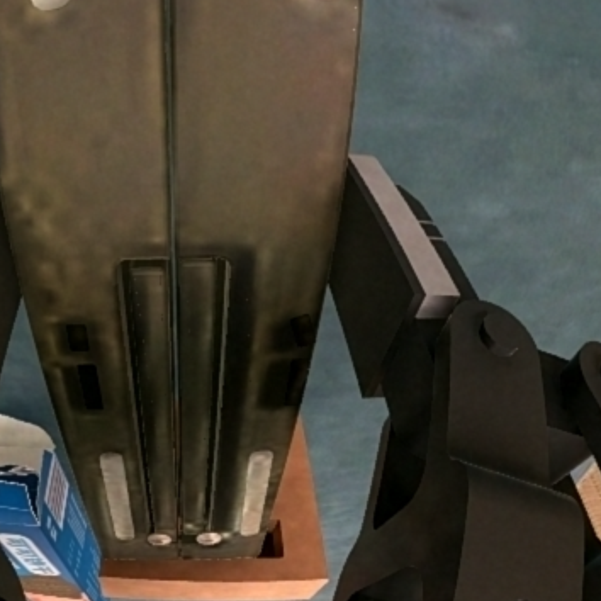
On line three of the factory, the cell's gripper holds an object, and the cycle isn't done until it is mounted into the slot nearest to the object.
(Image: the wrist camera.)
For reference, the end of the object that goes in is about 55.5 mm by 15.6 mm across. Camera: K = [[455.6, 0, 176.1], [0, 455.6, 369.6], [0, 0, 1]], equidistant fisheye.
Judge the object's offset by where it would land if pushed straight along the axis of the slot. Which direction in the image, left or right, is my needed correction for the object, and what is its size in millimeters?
Right, 9.8 mm

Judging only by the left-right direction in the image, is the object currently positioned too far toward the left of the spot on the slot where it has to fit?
Yes

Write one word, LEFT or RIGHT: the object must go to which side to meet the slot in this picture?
RIGHT

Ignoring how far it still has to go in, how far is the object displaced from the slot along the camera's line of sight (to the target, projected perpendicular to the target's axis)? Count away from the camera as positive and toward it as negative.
-5.8 mm

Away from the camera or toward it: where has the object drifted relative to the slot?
Toward it

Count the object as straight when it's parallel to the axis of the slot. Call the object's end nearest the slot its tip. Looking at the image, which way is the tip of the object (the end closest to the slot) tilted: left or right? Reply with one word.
right

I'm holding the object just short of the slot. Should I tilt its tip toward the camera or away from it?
Away from the camera.

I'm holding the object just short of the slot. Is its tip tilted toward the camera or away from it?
Toward the camera.
